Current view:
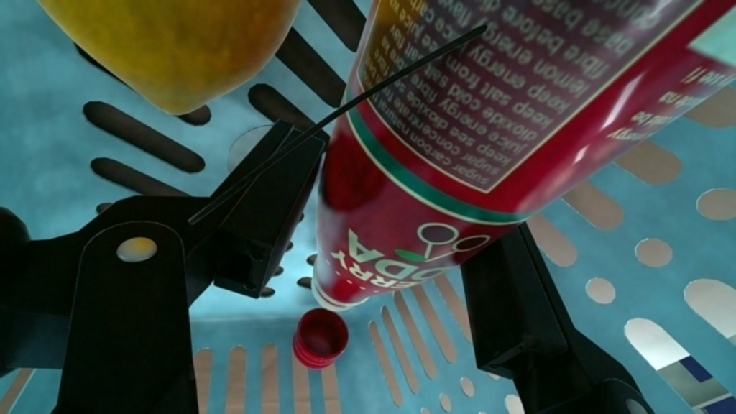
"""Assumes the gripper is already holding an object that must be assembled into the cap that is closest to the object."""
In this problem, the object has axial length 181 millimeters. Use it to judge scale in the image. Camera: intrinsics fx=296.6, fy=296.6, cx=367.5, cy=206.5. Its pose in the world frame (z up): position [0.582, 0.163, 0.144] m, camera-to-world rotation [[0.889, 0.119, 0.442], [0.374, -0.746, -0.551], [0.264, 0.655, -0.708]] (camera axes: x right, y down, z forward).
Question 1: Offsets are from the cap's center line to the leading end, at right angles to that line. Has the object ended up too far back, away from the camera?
Yes
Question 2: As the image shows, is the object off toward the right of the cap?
No
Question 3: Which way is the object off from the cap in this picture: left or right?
left
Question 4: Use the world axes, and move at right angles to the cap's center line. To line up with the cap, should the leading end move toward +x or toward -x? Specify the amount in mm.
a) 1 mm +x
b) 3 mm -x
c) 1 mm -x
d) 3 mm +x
d
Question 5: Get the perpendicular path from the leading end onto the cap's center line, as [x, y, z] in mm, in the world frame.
[2.9, 0.0, 6.2]
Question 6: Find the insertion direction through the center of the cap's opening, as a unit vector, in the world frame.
[0.00, -1.00, 0.00]
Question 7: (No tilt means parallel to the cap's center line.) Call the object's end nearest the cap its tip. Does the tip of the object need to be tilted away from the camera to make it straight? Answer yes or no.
no
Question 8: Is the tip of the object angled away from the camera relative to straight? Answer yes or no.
yes
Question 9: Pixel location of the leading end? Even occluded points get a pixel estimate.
(337, 284)
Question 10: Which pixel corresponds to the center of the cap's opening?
(323, 331)
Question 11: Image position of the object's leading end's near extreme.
(324, 307)
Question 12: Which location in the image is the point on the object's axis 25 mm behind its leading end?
(350, 267)
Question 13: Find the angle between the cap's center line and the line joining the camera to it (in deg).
33
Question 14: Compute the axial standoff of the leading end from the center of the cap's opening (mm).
39
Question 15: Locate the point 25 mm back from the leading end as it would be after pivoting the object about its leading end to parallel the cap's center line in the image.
(353, 254)
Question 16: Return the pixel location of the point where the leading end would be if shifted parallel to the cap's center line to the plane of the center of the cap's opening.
(317, 321)
